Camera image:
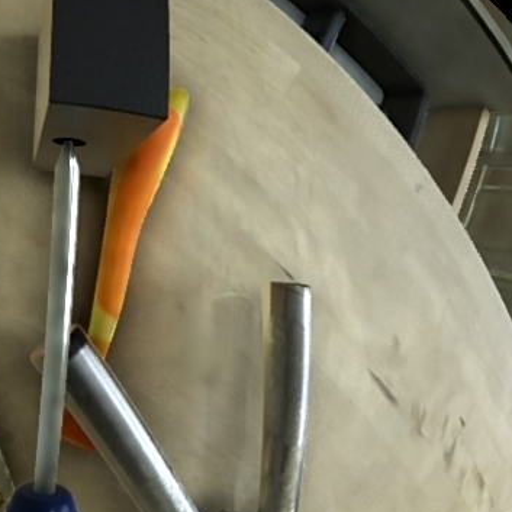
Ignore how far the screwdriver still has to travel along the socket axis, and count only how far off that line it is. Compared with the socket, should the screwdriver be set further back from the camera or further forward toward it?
Further back
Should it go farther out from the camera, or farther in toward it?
Farther out from the camera, 9.5 mm.
